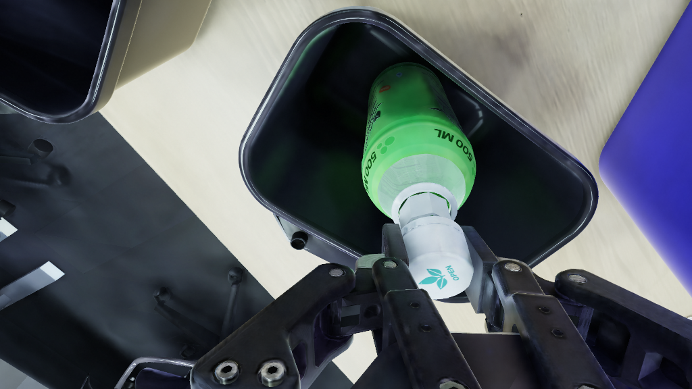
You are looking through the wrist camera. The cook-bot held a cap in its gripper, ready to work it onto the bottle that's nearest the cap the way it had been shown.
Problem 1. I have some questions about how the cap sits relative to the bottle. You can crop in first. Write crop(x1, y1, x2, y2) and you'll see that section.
crop(380, 180, 490, 290)
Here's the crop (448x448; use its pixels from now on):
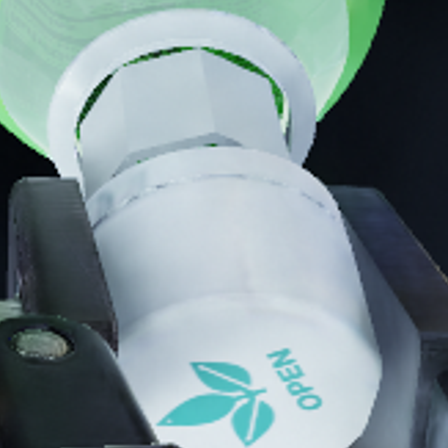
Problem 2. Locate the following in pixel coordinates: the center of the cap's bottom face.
(201,246)
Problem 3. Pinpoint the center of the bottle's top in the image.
(196,224)
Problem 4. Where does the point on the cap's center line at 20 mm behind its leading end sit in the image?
(230,395)
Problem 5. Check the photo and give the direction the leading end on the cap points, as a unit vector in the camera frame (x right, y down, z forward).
[0.04, -0.62, 0.78]
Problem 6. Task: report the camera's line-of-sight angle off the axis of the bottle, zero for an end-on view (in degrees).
39°
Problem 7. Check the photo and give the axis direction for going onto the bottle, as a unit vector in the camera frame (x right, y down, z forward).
[0.09, -0.53, 0.84]
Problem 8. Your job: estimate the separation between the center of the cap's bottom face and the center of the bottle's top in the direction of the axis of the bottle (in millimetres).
3.9 mm
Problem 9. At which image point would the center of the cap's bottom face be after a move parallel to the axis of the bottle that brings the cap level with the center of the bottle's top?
(197,223)
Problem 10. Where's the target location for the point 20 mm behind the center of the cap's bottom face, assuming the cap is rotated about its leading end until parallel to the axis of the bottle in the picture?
(223,378)
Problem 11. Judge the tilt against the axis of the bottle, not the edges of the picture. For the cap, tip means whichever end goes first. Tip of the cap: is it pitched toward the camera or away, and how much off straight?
Toward, 7°
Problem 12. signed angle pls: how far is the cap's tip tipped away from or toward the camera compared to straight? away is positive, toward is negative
-7°
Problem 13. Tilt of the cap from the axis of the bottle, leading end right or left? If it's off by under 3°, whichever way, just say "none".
none
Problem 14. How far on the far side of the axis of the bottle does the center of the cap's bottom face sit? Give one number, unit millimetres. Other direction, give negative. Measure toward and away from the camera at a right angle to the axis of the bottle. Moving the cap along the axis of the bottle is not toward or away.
0.0
